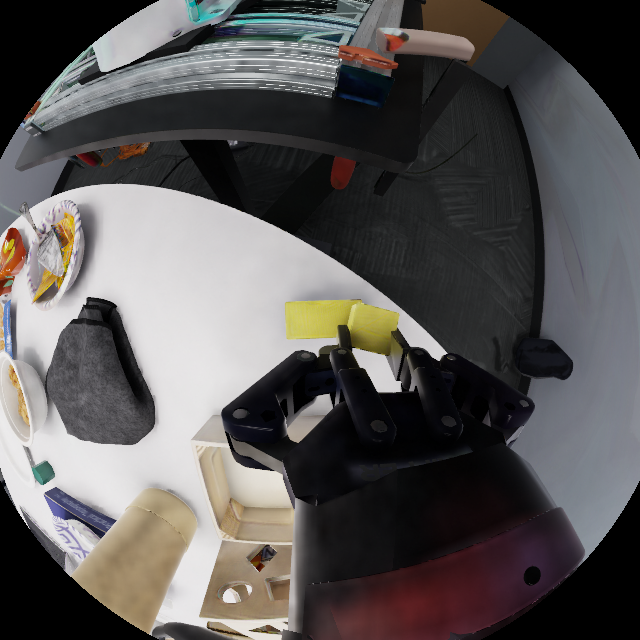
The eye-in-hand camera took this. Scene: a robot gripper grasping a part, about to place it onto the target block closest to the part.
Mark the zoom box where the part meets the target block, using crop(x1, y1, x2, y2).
crop(190, 180, 470, 460)
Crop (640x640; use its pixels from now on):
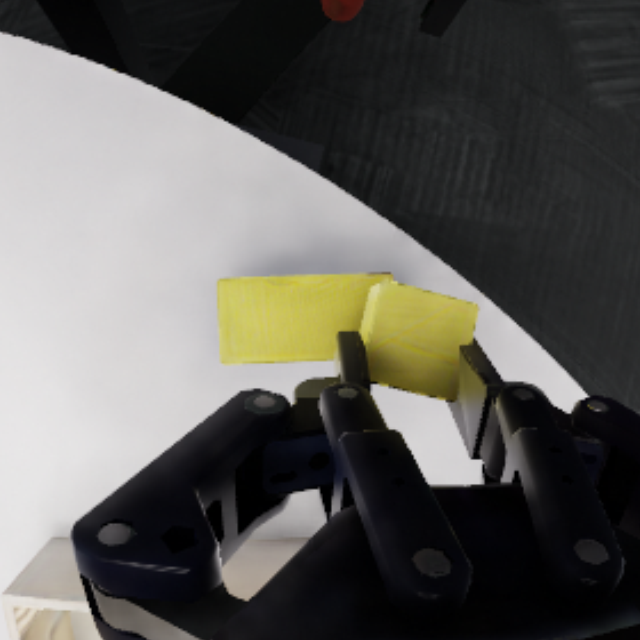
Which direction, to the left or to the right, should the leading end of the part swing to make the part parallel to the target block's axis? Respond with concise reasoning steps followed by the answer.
Leading end at [403, 339]
20 mm back along its center line: [415, 341]
If it were straight, that would be at [421, 342]
The difference has a component of 5.9 px to the left
At about 3.2 px/mm, that's 5.9 / 3.2 = 1.8 mm
Its back end leans asin(1.8 / 20) = 5° that way, so its leading end points to the right
Final answer: left
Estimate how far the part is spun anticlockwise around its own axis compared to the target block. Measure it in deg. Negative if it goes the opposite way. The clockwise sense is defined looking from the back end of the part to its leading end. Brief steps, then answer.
Across its leading end, its midline runs from [392, 382] to [414, 296]
Matched to the target block, that would run from [405, 384] to [401, 295]
So it's rolled about 16° clockwise
Final answer: -16
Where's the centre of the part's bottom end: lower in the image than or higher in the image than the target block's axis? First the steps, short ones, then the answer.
Leading end at [403, 339], target block at [308, 318]
Gap along the axis ≈ 2.7 mm
Pushed straight on, it lands at [401, 339]
Its miss has a component of 21.3 px toward the bottom of the picture
Scale that way ≈ 3.02 px/mm
Offset = 21.3 / 3.02 = 7.1 mm
Final answer: lower
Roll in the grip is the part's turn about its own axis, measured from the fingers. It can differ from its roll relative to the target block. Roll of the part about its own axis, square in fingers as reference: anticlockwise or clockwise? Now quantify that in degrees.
12 deg clockwise
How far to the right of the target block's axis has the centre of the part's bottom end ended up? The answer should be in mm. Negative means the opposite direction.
31.5
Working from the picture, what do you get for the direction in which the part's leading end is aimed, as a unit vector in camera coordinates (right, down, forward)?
[0.01, 0.01, 1.00]
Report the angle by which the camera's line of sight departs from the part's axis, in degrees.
10
